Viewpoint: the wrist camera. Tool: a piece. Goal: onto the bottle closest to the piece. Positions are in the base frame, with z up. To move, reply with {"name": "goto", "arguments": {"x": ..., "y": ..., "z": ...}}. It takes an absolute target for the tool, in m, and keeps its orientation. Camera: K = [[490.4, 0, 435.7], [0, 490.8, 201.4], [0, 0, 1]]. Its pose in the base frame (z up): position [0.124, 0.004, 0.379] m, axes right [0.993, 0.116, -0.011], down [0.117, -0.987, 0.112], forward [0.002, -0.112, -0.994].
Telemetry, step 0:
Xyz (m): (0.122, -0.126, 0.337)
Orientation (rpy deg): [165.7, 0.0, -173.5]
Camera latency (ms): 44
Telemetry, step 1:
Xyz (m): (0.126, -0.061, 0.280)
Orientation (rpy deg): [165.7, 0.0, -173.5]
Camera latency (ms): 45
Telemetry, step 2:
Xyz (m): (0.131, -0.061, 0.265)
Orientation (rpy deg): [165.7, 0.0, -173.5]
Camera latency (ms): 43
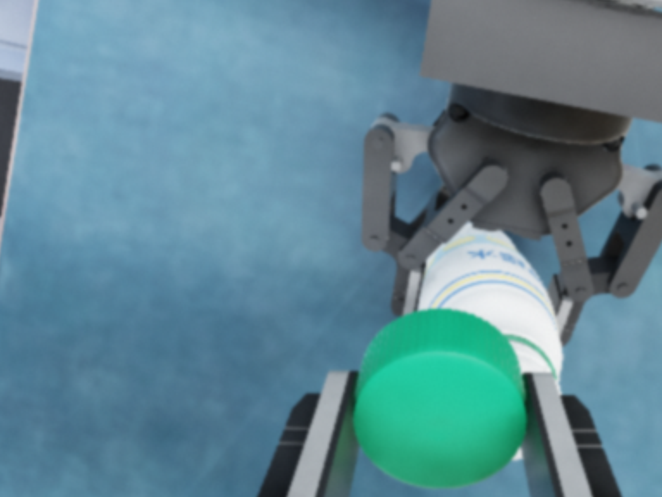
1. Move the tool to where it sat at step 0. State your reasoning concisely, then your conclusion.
Now at (0.131, -0.061, 0.265)
Move by (-0.009, -0.065, 0.072)
x: 0.131 - 0.009 = 0.122
y: -0.061 - 0.065 = -0.126
z: 0.265 + 0.072 = 0.337
Answer: {"name": "goto", "arguments": {"x": 0.122, "y": -0.126, "z": 0.337}}
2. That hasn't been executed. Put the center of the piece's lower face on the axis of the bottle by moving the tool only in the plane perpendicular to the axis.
{"name": "goto", "arguments": {"x": 0.155, "y": -0.081, "z": 0.265}}
